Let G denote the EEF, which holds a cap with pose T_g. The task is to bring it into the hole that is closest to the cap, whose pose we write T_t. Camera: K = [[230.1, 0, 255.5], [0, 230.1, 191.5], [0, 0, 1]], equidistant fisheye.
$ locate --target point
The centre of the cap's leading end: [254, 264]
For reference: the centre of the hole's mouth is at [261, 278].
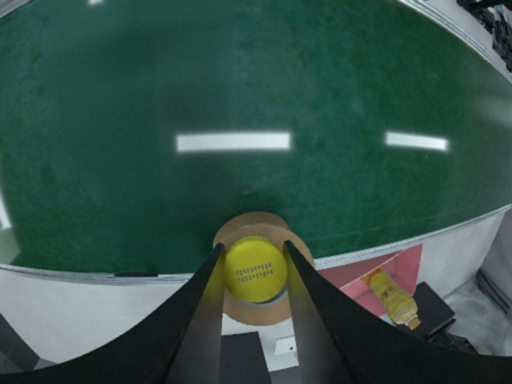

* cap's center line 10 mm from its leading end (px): [254, 268]
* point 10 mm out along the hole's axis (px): [262, 282]
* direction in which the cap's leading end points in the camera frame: [-0.01, 0.11, 0.99]
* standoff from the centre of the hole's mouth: 11.1 mm
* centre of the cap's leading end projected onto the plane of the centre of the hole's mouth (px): [254, 260]
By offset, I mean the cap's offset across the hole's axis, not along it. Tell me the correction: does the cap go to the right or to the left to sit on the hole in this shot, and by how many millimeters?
To the right, 4.2 millimeters
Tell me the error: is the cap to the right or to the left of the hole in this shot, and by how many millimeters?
To the left, 4.2 millimeters
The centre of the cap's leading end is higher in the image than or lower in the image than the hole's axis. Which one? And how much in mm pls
11.1 mm higher
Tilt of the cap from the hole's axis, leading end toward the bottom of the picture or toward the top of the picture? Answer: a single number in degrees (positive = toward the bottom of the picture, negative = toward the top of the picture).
0.5
